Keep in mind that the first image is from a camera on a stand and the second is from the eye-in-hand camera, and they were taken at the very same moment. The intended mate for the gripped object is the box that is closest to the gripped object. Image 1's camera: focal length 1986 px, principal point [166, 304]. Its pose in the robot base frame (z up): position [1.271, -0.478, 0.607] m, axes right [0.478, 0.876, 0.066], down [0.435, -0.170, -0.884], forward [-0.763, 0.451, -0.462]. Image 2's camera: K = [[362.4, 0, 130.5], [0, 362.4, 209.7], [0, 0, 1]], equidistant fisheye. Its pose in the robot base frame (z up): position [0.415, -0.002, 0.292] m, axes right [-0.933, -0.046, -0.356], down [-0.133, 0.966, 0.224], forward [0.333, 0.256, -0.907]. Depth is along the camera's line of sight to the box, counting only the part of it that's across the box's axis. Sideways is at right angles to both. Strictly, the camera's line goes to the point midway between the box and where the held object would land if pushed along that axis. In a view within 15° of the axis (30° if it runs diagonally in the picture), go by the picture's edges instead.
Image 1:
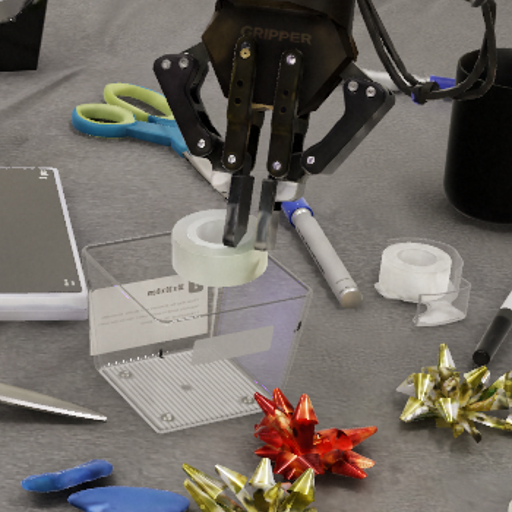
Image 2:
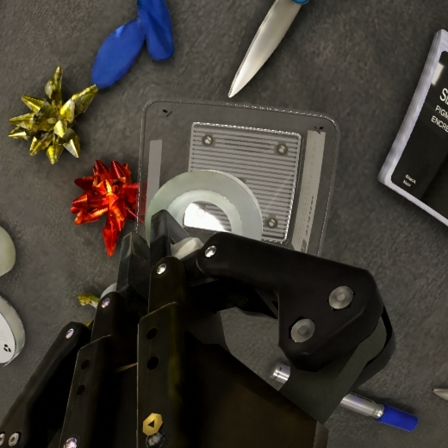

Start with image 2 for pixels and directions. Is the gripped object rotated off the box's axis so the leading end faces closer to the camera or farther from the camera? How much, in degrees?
5° farther

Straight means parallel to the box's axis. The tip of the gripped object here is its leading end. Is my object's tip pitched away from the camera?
Yes.

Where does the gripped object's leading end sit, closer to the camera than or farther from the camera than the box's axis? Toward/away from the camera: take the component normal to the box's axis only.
farther

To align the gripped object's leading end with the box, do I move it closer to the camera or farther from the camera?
closer

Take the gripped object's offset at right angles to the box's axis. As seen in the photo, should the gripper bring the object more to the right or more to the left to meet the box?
It should bring it more to the right.
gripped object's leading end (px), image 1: [219, 262]
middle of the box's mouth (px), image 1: [196, 269]
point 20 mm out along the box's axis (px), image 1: [198, 237]
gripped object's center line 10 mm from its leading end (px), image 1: [220, 247]
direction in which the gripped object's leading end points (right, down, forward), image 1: [0.01, 0.85, 0.52]
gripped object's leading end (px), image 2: [208, 224]
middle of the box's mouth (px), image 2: [230, 204]
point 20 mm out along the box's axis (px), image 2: [226, 214]
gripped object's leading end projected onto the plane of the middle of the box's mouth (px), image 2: [210, 220]
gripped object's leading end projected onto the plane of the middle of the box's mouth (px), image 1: [218, 273]

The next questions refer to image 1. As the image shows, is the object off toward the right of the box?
Yes

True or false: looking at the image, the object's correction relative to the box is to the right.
False
